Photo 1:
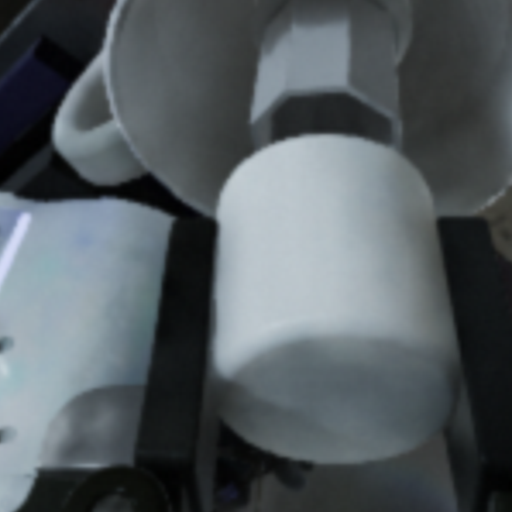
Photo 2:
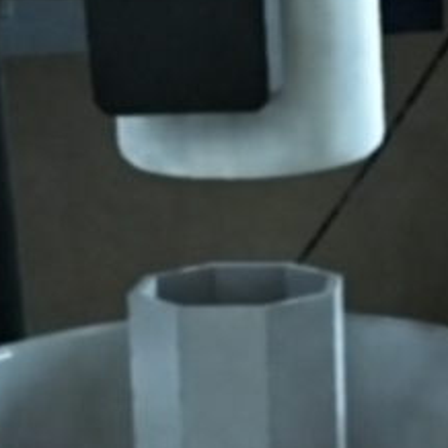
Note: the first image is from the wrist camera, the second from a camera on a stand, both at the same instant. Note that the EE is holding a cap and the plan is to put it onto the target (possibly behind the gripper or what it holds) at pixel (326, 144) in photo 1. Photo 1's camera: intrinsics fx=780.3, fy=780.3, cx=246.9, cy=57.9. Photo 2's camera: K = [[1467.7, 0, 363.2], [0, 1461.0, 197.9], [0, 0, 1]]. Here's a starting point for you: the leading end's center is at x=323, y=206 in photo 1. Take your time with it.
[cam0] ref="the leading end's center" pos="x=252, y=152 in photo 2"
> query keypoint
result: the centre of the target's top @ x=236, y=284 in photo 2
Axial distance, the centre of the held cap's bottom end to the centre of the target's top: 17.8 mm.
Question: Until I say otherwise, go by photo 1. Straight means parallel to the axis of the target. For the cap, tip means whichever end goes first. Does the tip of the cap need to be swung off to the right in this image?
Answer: Yes.

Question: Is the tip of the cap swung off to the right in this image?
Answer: No.

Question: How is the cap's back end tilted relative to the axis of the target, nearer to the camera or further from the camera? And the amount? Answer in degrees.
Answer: 0 deg

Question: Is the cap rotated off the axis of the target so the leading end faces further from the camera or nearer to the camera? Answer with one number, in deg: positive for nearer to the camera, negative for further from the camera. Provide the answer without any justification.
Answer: 0

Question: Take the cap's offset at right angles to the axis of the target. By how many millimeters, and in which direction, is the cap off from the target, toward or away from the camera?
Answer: 2.9 mm toward the camera

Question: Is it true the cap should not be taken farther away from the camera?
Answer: No
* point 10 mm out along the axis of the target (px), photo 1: x=324, y=184
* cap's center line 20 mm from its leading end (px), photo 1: x=329, y=310
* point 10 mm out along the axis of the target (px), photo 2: x=233, y=210
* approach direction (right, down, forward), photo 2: [0.02, 0.99, 0.17]
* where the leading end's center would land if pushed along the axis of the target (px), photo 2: x=257, y=285
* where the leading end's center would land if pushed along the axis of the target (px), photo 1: x=326, y=133
